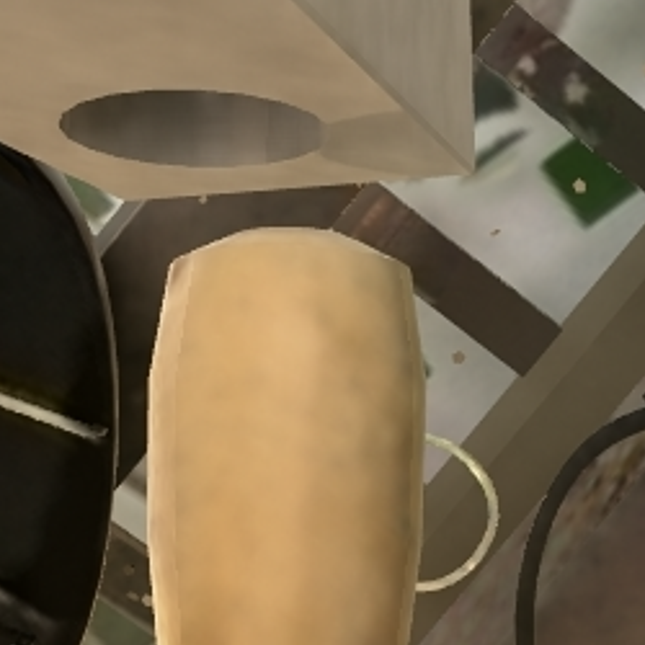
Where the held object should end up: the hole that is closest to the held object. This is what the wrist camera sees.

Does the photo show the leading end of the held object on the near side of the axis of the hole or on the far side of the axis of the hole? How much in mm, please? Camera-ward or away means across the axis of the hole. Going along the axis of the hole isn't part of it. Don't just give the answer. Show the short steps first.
Leading end at (291, 239), hole at (194, 132)
Gap along the axis ≈ 10.0 mm
Pushed straight in, it lands at (293, 125)
Its miss has a component of 9.8 px to the near side
Scale that way ≈ 3.25 px/mm
Offset = 9.8 / 3.25 = 3.0 mm
=> 3.0 mm to the near side
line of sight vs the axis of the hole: 74°
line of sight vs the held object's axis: 78°
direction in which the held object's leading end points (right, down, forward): [0.03, -0.93, 0.36]
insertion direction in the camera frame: [0.03, -0.93, 0.36]
